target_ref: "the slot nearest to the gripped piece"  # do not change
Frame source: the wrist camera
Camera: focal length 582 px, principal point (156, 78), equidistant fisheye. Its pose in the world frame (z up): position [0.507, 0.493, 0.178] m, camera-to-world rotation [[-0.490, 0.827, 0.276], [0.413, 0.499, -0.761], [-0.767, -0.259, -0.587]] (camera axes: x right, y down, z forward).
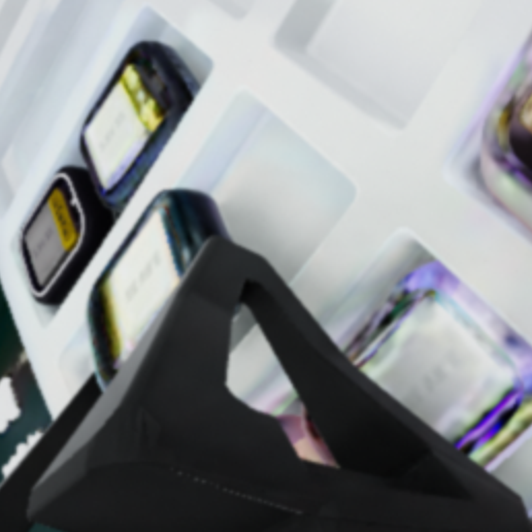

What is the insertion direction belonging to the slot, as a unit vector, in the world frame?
[0.00, 0.00, -1.00]
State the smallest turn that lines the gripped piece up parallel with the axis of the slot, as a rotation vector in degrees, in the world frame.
[-14, 1, 0]
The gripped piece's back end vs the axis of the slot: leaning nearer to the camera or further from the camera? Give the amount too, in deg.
8.9° further
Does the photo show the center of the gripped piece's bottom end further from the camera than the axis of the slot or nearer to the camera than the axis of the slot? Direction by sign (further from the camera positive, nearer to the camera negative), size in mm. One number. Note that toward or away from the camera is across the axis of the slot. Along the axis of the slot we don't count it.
-9.0
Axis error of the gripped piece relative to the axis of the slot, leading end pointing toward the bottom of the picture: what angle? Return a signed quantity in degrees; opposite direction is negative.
10.6
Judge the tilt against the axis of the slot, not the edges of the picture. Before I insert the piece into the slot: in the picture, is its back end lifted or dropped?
Lifted
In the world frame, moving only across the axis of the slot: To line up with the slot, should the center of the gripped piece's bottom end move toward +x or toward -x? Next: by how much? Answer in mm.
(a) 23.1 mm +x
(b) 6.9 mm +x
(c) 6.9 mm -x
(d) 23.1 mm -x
b
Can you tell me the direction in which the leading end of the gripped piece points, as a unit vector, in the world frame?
[0.01, 0.24, -0.97]
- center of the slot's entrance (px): (169, 304)
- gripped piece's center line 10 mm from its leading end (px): (142, 294)
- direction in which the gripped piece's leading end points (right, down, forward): [0.84, 0.38, 0.39]
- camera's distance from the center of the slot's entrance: 15.8 cm
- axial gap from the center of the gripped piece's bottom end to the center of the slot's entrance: 5.5 mm
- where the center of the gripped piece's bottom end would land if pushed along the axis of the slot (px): (193, 303)
